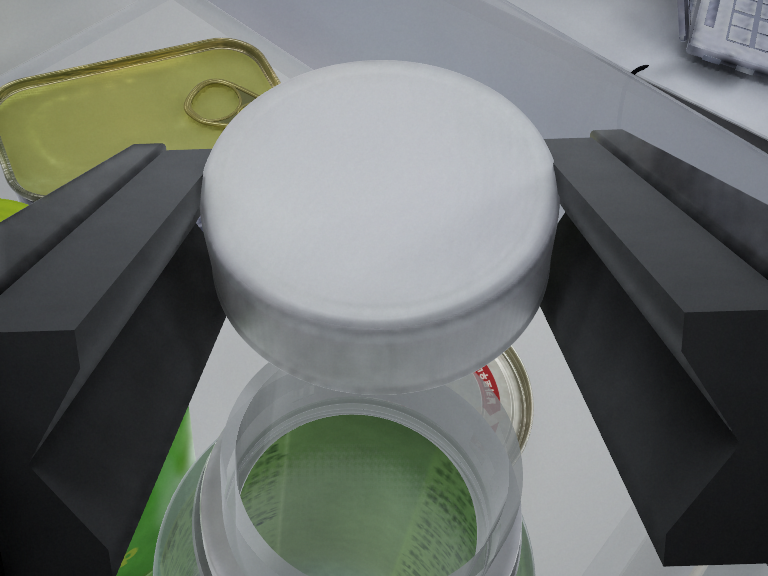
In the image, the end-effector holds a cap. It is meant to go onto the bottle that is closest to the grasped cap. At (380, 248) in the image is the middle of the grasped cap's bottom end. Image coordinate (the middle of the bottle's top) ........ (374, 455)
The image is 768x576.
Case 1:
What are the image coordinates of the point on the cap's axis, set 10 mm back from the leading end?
(379, 193)
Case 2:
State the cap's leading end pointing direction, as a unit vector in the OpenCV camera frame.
[0.01, 0.58, 0.81]
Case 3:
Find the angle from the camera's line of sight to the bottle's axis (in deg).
27°
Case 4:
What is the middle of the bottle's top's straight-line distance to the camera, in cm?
10.7 cm
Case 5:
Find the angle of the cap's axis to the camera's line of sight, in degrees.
38°
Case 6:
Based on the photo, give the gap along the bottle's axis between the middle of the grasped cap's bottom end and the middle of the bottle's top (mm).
9.4 mm
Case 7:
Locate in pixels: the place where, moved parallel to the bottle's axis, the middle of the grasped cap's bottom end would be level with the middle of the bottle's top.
(372, 293)
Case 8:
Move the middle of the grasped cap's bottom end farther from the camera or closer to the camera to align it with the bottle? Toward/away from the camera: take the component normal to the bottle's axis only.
closer
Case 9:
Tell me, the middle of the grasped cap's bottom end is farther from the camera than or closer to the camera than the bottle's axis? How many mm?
farther, 22.5 mm
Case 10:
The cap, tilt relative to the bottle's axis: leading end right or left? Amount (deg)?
right, 7°
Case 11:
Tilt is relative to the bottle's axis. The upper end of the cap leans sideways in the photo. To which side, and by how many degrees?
Left, 7°
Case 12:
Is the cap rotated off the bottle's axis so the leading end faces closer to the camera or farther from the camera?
farther
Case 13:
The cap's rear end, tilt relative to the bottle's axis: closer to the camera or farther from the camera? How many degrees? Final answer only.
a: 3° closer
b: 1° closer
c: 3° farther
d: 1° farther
a
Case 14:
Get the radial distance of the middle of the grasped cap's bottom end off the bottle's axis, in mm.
22.9 mm
